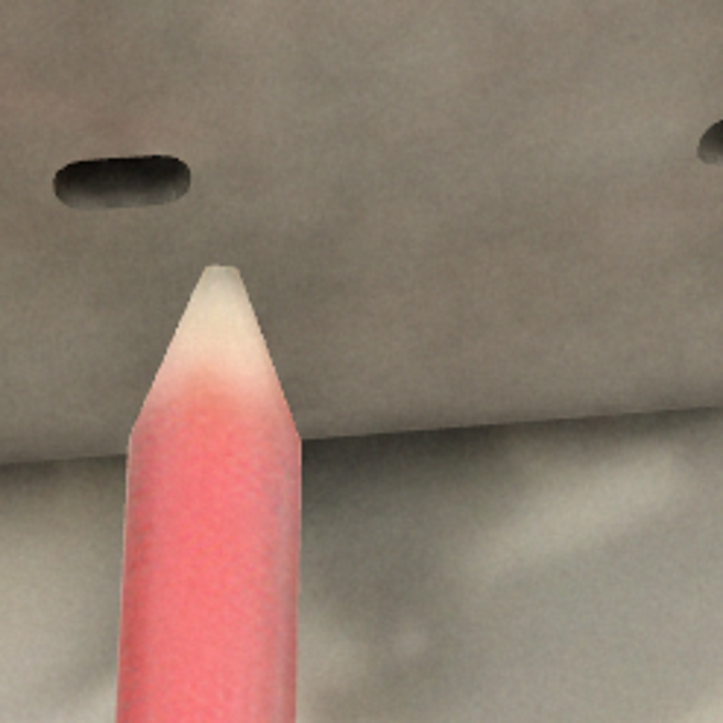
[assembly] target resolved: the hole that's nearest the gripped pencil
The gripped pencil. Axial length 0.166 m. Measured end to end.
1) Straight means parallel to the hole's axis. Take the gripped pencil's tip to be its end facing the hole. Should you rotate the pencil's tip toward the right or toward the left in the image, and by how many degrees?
Toward the left, 8°
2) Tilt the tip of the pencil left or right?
Left
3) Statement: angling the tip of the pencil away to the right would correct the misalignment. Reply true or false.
false
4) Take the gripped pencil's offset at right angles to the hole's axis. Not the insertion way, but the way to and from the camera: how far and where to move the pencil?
0.9 mm closer to the camera
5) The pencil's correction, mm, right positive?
-6.8 mm
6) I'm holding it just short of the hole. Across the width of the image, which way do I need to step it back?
To the left.
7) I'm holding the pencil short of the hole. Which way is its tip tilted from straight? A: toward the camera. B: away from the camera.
A
